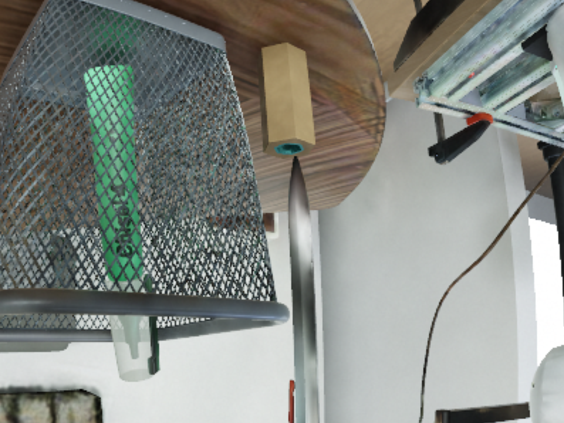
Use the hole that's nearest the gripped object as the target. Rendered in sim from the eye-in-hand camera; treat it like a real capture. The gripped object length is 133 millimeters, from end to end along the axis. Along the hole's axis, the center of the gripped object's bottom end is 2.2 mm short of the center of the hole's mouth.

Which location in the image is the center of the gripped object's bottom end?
(295, 156)
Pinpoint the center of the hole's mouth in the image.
(289, 148)
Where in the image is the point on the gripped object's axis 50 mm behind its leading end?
(303, 282)
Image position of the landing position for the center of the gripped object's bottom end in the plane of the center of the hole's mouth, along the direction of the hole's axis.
(295, 151)
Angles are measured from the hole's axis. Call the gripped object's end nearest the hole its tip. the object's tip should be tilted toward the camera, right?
yes
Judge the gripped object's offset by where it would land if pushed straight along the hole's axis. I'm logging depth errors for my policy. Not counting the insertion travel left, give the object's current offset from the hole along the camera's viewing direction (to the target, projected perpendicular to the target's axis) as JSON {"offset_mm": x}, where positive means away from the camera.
{"offset_mm": 3}
